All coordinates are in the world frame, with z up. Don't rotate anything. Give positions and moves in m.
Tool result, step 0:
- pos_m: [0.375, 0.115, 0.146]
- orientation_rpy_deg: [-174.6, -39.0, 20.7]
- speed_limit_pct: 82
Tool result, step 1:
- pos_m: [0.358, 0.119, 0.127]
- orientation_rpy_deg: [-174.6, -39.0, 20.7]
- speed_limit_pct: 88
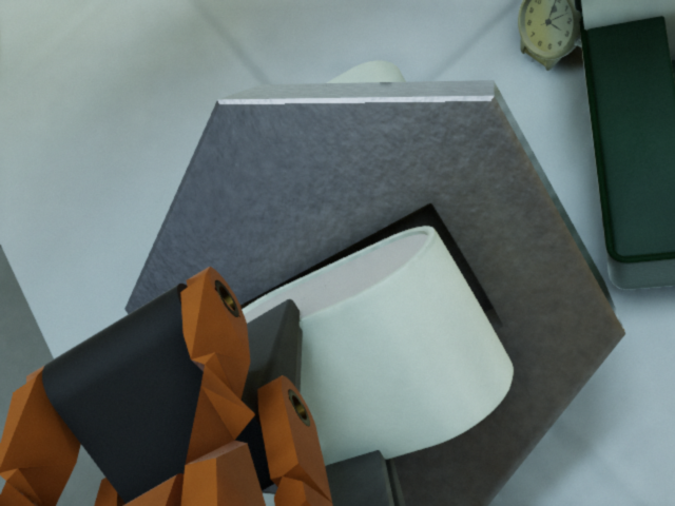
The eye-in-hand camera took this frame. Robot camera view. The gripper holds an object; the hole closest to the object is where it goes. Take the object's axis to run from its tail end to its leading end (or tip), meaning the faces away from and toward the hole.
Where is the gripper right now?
[0.358, 0.119, 0.127]
